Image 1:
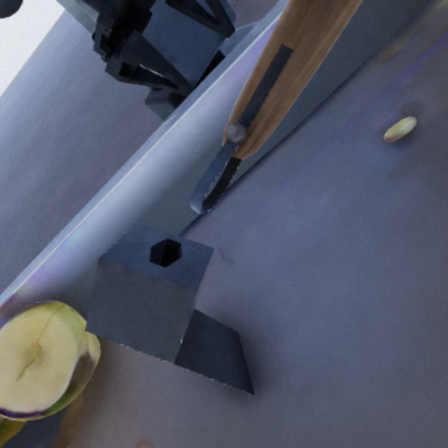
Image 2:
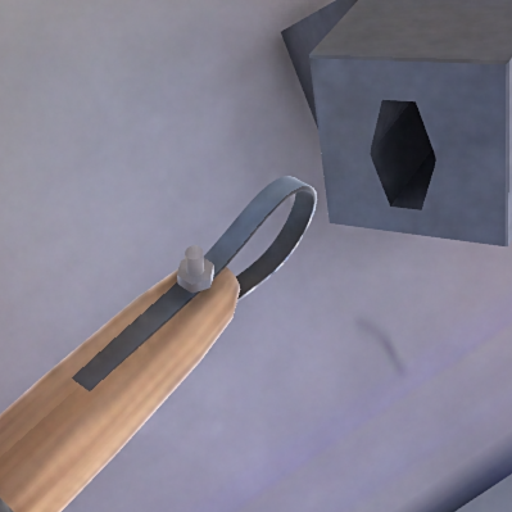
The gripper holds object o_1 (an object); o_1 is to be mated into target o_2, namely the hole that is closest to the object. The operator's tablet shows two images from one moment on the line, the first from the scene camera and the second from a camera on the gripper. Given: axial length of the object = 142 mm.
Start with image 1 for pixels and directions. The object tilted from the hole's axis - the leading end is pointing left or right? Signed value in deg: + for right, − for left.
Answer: -14

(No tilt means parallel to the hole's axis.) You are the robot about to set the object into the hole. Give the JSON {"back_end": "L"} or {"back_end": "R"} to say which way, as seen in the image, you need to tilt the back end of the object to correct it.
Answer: {"back_end": "L"}

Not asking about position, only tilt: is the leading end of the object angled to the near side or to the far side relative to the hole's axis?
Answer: Near side

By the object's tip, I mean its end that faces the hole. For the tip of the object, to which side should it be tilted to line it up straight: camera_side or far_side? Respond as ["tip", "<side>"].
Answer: ["tip", "far_side"]

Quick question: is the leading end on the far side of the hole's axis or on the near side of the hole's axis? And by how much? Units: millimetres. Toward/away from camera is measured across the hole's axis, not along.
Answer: 6 mm to the near side
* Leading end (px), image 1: (197, 211)
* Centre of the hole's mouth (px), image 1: (166, 251)
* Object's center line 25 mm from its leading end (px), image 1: (235, 149)
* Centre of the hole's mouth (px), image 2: (402, 156)
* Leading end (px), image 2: (308, 194)
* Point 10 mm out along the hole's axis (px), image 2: (380, 186)
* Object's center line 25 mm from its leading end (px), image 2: (216, 283)
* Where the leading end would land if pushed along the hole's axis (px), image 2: (360, 130)
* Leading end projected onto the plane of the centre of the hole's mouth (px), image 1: (182, 263)
